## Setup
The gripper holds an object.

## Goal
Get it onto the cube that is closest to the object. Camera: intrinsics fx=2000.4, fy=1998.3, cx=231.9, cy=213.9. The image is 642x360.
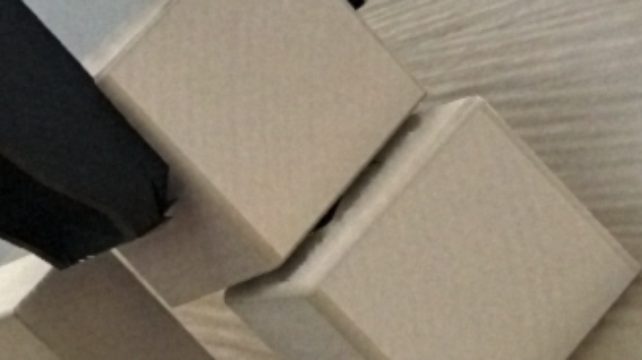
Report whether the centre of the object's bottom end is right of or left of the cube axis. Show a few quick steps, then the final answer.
Leading end at (298, 203), cube at (342, 197)
Gap along the axis ≈ 1.4 mm
Pushed straight on, it lands at (306, 212)
Its miss has a component of 36.2 px left
Scale that way ≈ 8.36 px/mm
Offset = 36.2 / 8.36 = 4.3 mm
Answer: left

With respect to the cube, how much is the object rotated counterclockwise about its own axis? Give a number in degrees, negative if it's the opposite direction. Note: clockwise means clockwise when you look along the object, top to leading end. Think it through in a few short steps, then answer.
Across its leading end, its midline runs from (221, 291) to (370, 120)
Matched to the cube, that would run from (213, 293) to (379, 117)
So it's rolled about 10° counterclockwise
Answer: +10

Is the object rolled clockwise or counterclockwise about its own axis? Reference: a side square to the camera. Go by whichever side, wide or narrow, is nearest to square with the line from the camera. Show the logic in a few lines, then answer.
Across its leading end, its midline runs from (221, 291) to (370, 120)
Square to the camera, that would run from (205, 290) to (391, 116)
So it's rolled about 28° counterclockwise
Answer: counterclockwise

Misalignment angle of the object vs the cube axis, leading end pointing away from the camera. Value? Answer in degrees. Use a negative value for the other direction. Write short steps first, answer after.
Leading end at (298, 203)
20 mm back along its center line: (185, 84)
If it were straight, that would be at (184, 86)
The difference has a component of 0.1 px away from the camera
At about 1.0 px/mm, that's 0.1 / 1.0 = 0.1 mm
Its top leans asin(0.1 / 20) = 0° that way
Answer: 0

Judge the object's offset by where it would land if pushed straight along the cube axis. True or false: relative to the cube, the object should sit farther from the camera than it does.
False

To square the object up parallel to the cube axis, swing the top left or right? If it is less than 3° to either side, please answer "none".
none

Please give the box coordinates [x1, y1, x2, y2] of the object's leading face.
[170, 91, 432, 310]

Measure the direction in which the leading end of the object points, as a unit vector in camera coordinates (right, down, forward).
[0.68, 0.71, 0.17]

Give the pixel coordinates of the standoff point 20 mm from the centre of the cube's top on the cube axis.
(225, 75)

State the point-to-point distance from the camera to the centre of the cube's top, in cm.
23.6 cm
